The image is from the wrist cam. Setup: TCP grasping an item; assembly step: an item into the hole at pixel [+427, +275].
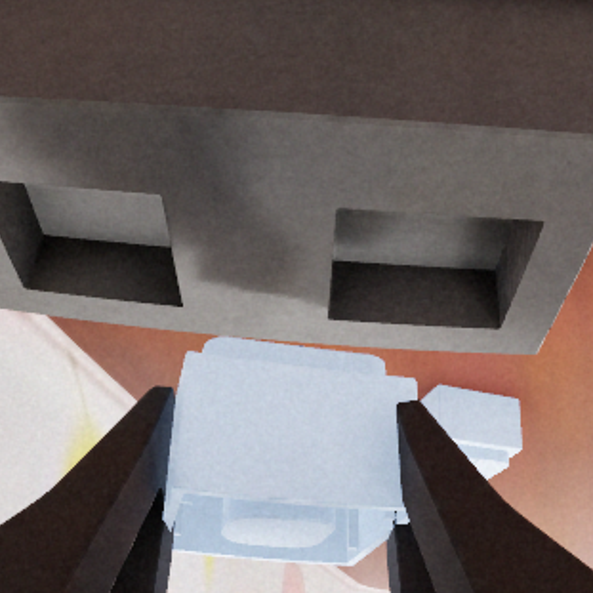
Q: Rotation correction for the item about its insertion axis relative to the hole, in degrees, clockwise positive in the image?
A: -12.9
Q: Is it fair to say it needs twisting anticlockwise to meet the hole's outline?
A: Yes
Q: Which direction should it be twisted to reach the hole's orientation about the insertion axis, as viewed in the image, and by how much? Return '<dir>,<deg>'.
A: counterclockwise,12.9
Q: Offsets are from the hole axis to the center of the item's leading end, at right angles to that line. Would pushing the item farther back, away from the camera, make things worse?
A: No
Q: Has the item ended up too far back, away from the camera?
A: No
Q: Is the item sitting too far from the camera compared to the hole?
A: No
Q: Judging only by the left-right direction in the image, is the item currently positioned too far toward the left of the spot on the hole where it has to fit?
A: Yes
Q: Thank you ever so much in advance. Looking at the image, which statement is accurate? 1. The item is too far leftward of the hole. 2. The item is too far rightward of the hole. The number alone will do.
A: 1
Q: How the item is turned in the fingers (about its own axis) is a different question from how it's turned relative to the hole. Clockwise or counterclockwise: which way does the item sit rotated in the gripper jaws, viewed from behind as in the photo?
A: Clockwise
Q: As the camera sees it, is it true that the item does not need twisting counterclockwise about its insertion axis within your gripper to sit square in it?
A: No
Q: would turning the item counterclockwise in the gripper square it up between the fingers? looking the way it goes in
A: yes
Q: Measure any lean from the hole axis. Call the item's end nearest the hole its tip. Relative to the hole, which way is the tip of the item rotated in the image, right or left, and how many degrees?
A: Left, 4.5 degrees
